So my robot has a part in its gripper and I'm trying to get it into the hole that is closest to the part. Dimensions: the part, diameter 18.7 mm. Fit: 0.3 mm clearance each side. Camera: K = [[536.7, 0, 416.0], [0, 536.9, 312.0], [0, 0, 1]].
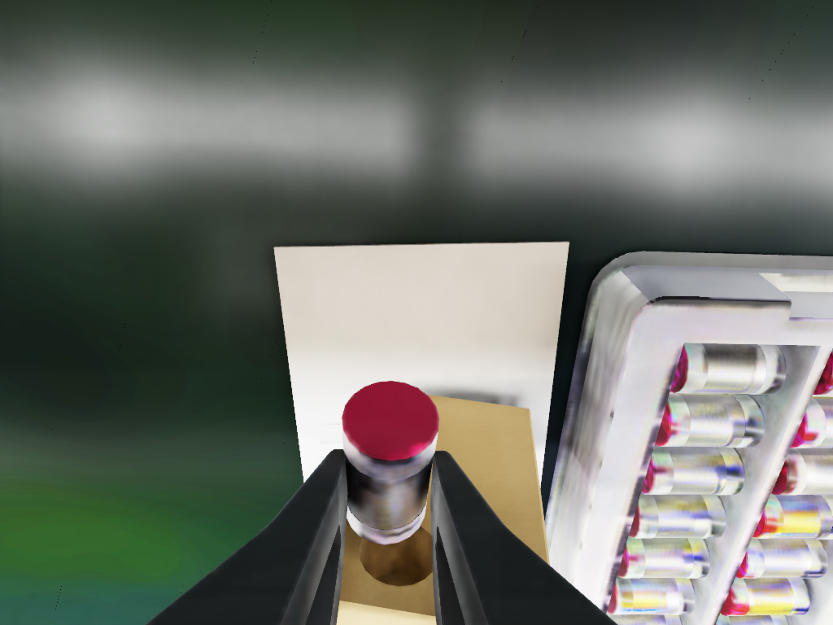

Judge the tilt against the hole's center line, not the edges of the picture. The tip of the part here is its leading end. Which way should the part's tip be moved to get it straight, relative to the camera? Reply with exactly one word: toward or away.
toward
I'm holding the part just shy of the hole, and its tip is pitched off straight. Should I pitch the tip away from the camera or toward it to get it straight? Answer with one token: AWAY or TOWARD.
TOWARD
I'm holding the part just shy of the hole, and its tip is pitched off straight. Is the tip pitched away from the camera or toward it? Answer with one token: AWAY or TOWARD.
AWAY
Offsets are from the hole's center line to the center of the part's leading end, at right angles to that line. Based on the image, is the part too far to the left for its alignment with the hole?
Yes
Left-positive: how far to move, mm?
-4 mm
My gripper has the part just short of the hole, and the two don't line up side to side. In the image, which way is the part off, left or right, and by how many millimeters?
Left, 4 mm
